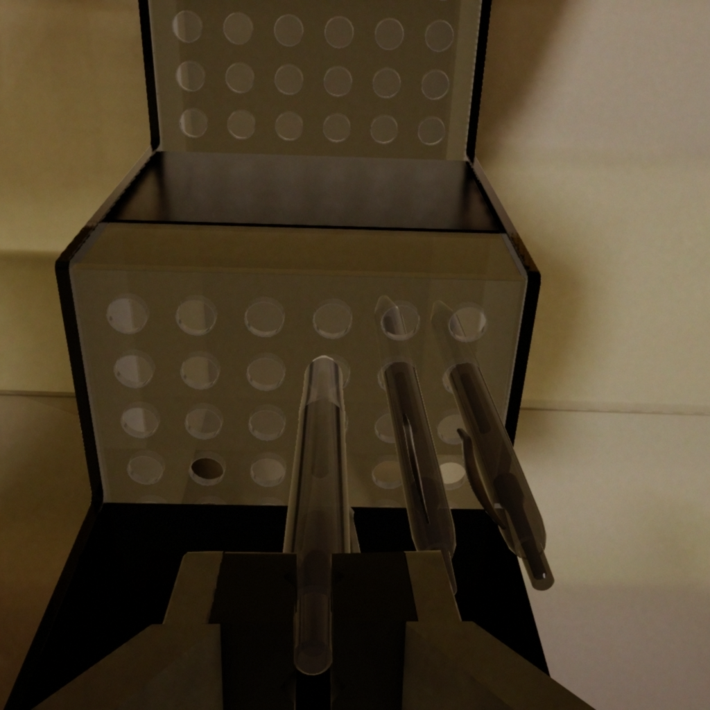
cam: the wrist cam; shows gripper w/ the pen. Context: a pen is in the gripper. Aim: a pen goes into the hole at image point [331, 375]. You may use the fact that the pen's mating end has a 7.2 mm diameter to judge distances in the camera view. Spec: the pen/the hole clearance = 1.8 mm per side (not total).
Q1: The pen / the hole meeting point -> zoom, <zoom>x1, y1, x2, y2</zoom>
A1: <zoom>250, 300, 410, 460</zoom>
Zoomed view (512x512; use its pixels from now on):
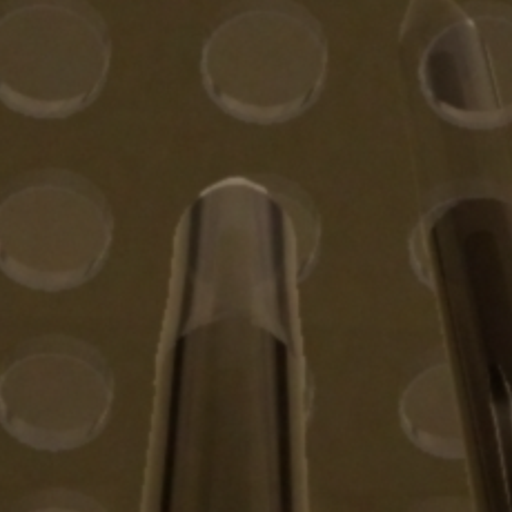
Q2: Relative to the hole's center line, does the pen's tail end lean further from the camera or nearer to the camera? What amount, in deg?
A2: nearer, 15.9°
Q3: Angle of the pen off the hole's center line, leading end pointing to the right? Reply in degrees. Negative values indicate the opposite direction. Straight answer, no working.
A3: -0.2
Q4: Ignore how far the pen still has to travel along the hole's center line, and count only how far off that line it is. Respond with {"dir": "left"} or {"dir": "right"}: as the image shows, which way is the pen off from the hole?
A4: {"dir": "left"}
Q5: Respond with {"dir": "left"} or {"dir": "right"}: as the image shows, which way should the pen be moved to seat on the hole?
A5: {"dir": "right"}
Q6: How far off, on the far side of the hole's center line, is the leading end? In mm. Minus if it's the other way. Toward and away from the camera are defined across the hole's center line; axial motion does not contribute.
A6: -9.1
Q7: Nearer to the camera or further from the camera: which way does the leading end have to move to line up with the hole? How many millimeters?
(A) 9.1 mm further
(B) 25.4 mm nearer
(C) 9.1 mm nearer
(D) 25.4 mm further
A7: A
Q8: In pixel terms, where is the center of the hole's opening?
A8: (260, 243)
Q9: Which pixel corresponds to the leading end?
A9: (237, 194)
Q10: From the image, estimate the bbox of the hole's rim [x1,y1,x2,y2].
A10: [203, 194, 316, 290]
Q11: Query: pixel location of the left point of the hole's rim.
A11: (203, 241)
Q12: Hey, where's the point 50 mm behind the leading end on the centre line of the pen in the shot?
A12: (230, 367)
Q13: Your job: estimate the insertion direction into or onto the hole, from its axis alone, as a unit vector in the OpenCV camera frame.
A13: [-0.01, -0.50, 0.86]
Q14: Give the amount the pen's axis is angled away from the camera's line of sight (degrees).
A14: 14.9°
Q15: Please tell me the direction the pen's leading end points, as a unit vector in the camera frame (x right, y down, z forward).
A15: [-0.03, -0.25, 0.97]
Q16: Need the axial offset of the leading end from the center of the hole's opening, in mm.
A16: 6.2 mm
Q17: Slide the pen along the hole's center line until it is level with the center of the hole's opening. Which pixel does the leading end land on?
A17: (238, 161)
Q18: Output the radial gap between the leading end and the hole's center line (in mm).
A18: 9.4 mm
